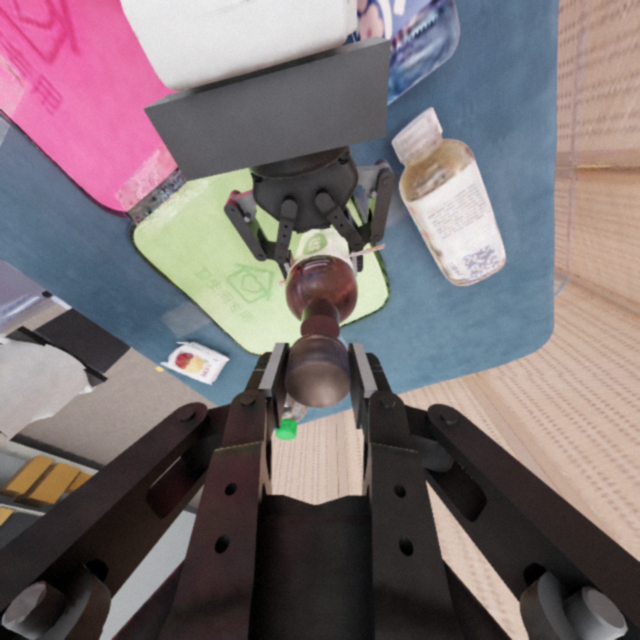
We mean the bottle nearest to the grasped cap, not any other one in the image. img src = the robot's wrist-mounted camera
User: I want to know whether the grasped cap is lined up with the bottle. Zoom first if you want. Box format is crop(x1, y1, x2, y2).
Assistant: crop(250, 260, 390, 400)
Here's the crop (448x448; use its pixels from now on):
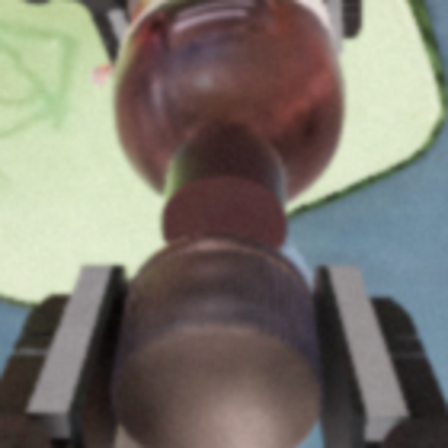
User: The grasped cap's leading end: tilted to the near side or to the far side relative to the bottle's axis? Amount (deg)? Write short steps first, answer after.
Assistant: Leading end at [219, 308]
20 mm back along its center line: [217, 393]
If it were straight, that would be at [215, 403]
The difference has a component of 9.8 px to the near side
At about 4.13 px/mm, that's 9.8 / 4.13 = 2.4 mm
Its rear end leans asin(2.4 / 20) = 7° that way, so its leading end points to the far side
Answer: 7° to the far side
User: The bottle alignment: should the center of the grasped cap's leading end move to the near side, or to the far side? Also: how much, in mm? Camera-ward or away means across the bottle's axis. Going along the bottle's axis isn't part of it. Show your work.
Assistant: Leading end at [219, 308], bottle at [223, 228]
Gap along the axis ≈ 30.8 mm
Pushed straight on, it lands at [223, 202]
Its miss has a component of 25.5 px to the near side
Scale that way ≈ 3.65 px/mm
Offset = 25.5 / 3.65 = 7.0 mm
Answer: 7.0 mm to the far side
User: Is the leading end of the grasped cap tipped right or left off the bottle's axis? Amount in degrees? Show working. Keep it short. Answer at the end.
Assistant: Leading end at [219, 308]
20 mm back along its center line: [217, 393]
If it were straight, that would be at [215, 403]
The difference has a component of 1.4 px right
At about 6.57 px/mm, that's 1.4 / 6.57 = 0.2 mm
Its rear end leans asin(0.2 / 20) = 1° that way, so its leading end points left
Answer: 1° left
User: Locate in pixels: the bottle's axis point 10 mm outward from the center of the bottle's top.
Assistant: [222, 259]
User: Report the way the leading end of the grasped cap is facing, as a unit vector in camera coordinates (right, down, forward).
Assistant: [0.01, -0.49, 0.87]
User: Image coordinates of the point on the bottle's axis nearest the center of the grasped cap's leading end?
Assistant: [219, 335]
